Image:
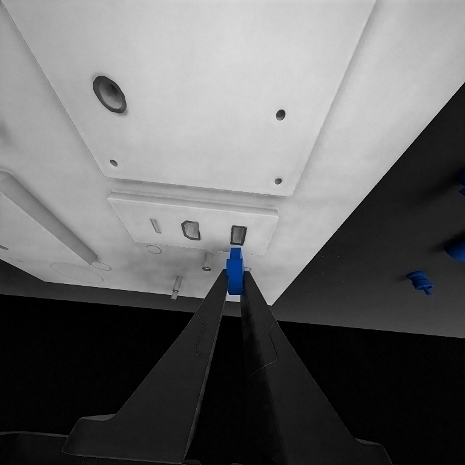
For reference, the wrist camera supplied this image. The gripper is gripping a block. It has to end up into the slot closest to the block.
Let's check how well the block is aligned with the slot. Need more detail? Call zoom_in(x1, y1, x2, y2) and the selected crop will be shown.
zoom_in(180, 190, 280, 290)
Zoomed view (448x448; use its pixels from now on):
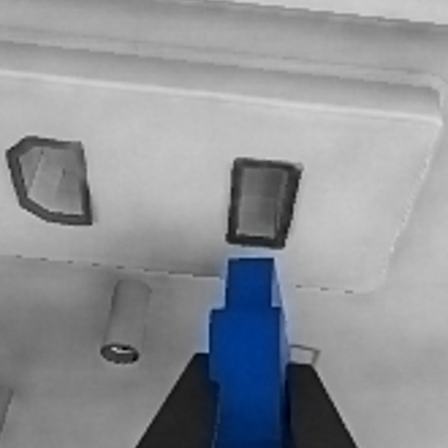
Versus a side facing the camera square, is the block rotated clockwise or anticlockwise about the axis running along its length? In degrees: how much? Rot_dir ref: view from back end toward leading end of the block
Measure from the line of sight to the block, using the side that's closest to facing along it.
Anticlockwise, 9 degrees
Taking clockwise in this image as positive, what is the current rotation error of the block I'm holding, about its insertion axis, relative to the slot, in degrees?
-13°
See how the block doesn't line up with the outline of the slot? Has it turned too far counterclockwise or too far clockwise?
counterclockwise
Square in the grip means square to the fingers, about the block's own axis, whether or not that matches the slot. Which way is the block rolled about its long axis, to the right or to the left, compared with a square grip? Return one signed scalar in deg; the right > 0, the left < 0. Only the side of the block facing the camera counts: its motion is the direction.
-15
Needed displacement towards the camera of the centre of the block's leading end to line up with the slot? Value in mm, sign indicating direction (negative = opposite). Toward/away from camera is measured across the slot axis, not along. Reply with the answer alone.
-0.5
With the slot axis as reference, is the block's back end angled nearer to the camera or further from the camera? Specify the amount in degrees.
Nearer, 2 degrees
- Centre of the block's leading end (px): (258, 293)
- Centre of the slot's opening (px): (261, 206)
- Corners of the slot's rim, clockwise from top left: (244, 167), (290, 172), (276, 241), (236, 237)
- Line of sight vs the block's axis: 56 degrees
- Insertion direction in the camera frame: [0.08, -0.76, 0.65]
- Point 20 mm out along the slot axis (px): (254, 305)
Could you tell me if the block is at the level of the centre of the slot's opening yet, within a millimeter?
No
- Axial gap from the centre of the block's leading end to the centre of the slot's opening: 18.0 mm
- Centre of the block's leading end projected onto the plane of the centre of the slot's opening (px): (264, 205)
